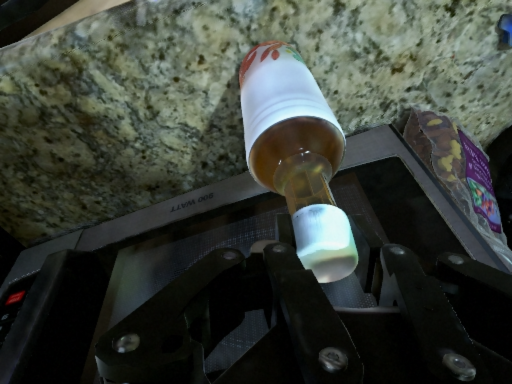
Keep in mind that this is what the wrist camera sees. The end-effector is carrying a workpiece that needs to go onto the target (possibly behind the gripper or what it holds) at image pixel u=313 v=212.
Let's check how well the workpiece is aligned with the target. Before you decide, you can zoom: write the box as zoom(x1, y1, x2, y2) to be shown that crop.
zoom(250, 170, 370, 290)
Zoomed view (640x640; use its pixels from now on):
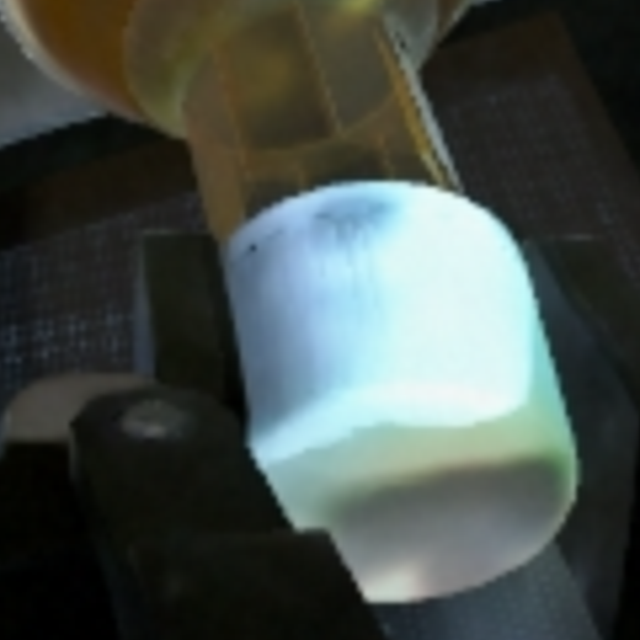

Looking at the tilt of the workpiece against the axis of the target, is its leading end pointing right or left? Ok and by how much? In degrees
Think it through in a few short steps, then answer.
Leading end at (363, 297)
20 mm back along its center line: (389, 469)
If it were straight, that would be at (416, 466)
The difference has a component of 26.4 px left
At about 11.79 px/mm, that's 26.4 / 11.79 = 2.2 mm
Its tail end leans asin(2.2 / 20) = 6° that way, so its leading end points right
=> right, 6 degrees

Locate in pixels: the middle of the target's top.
(340, 225)

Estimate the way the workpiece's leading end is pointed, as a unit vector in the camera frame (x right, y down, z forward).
[0.03, -0.66, 0.75]

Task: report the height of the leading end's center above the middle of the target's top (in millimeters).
9.6 mm

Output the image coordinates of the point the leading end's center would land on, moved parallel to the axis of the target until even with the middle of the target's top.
(341, 226)
